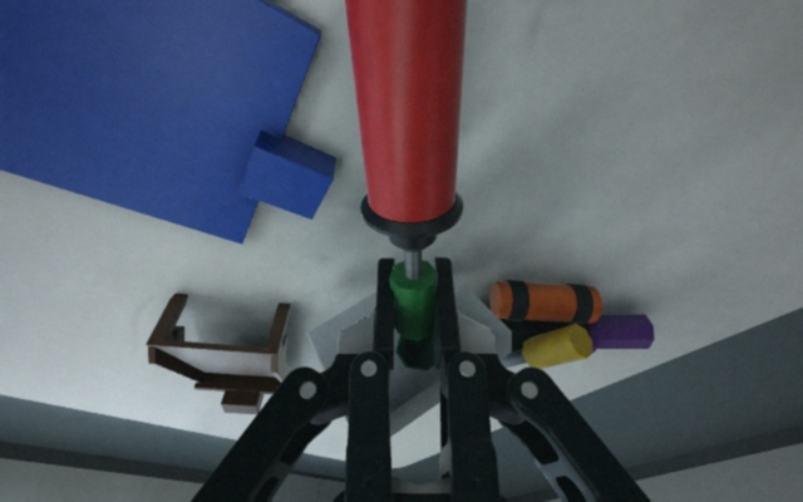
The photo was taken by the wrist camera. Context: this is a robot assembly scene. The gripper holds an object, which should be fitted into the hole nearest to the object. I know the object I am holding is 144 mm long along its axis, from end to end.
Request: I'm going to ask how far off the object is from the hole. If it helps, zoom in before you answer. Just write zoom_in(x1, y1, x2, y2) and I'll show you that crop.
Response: zoom_in(300, 170, 530, 400)
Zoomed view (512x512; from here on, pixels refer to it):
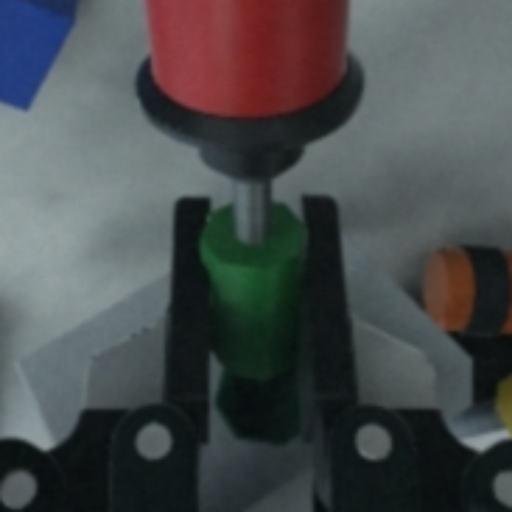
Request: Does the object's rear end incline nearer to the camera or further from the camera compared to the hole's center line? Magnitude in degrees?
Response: Further, 3°
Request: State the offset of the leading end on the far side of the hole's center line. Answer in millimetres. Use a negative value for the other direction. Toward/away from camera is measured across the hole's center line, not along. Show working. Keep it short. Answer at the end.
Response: Leading end at (256, 342), hole at (271, 390)
Gap along the axis ≈ 16.4 mm
Pushed straight in, it lands at (271, 388)
Its miss has a component of 1.9 px further from the camera
Scale that way ≈ 4.54 px/mm
Offset = 1.9 / 4.54 = 0.4 mm
=> 0.4
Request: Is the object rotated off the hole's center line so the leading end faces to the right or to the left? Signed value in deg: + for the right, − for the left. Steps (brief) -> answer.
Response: Leading end at (256, 342)
50 mm back along its center line: (250, 119)
If it were straight, that would be at (193, 147)
The difference has a component of 63.8 px to the right
At about 7.15 px/mm, that's 63.8 / 7.15 = 8.9 mm
Its rear end leans asin(8.9 / 50) = 10° that way, so its leading end points to the left
=> -10
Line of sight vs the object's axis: 39°
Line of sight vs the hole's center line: 31°
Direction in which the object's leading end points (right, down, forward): [0.04, 0.76, 0.64]
